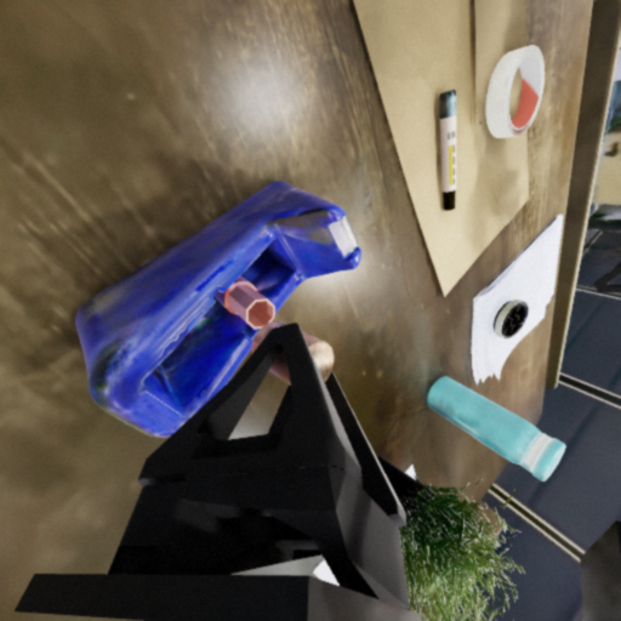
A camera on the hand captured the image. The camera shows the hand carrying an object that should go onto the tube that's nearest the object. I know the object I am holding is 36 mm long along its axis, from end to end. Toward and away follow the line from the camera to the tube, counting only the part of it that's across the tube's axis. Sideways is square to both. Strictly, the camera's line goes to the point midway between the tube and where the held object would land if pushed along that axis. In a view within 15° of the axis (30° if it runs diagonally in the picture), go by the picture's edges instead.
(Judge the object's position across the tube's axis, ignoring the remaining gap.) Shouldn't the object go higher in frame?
Yes
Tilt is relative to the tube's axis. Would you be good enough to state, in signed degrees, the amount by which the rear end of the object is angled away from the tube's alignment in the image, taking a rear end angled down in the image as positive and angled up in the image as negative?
-9°
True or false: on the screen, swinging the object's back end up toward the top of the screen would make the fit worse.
True
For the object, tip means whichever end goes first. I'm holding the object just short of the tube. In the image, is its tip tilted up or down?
Down
